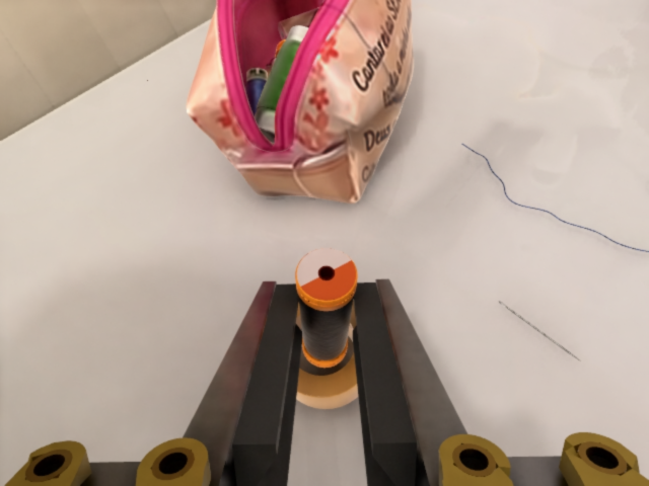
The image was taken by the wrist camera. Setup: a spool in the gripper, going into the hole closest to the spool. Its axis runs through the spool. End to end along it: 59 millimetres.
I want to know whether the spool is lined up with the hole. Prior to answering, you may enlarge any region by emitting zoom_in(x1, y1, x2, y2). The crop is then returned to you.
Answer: zoom_in(230, 270, 410, 450)
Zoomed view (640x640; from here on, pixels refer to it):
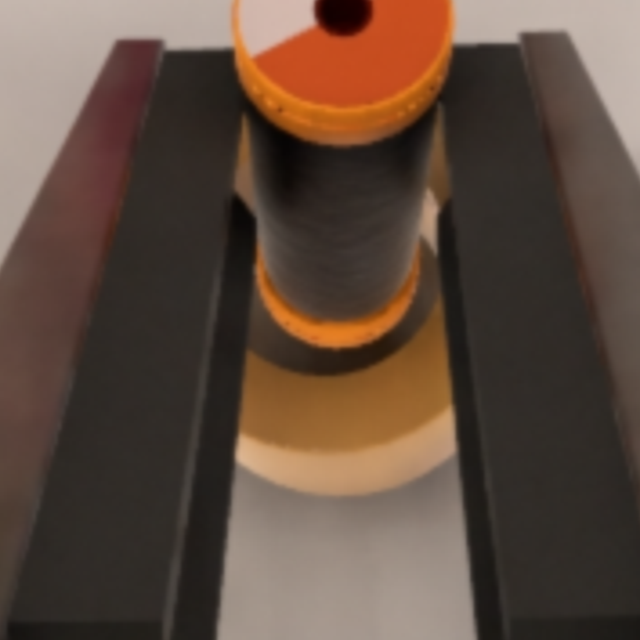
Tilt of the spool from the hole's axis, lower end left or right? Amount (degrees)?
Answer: 5.4 degrees left
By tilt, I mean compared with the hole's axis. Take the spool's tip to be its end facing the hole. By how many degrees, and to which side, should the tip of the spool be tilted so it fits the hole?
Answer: 5.4° to the right
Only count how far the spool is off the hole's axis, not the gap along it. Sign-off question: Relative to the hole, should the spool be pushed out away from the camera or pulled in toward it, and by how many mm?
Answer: Out away from the camera, 4 mm
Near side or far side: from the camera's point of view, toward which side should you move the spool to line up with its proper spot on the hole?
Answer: Far side
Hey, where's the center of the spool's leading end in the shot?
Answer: [337, 269]
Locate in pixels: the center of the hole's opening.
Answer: [323, 249]
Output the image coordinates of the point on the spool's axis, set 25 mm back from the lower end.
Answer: [339, 179]
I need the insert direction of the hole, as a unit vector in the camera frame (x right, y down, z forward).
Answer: [0.09, 0.53, 0.84]
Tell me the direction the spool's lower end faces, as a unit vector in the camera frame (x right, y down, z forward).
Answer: [-0.01, 0.55, 0.84]
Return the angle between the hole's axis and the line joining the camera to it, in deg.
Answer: 20.3
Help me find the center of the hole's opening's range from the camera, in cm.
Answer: 17.9 cm
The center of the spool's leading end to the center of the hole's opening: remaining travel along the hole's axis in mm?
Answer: 3 mm
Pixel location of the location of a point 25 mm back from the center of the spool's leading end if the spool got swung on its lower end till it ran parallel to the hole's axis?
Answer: [315, 184]
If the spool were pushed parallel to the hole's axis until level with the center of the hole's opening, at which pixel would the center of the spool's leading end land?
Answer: [339, 277]
